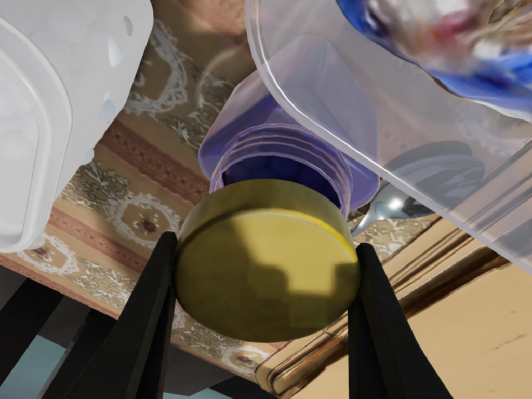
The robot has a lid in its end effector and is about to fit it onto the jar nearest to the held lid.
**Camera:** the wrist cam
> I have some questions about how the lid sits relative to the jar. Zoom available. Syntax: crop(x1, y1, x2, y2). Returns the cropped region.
crop(140, 90, 410, 360)
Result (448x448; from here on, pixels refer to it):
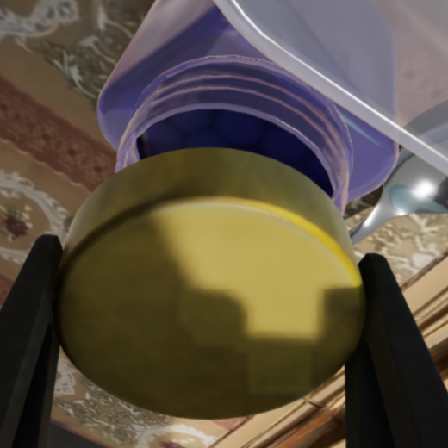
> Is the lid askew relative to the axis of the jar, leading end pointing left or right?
Left
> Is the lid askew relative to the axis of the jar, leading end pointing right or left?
Left
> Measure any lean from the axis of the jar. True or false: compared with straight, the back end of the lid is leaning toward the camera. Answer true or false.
true
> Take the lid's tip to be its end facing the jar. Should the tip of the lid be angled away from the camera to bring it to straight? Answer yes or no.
no
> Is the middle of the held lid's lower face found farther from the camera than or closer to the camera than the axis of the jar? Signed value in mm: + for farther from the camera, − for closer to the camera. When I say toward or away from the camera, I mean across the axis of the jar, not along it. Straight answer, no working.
-0.3
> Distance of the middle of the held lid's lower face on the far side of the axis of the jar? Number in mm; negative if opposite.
-0.3
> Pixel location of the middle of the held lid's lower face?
(208, 267)
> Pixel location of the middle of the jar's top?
(225, 199)
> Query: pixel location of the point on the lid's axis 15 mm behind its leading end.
(208, 323)
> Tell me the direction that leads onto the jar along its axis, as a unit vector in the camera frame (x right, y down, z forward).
[0.20, -0.64, 0.74]
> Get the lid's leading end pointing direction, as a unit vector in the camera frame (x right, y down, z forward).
[0.00, -0.57, 0.82]
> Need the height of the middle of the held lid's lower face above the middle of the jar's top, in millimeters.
20.8 mm
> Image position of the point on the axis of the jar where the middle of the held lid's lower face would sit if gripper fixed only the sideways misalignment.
(206, 268)
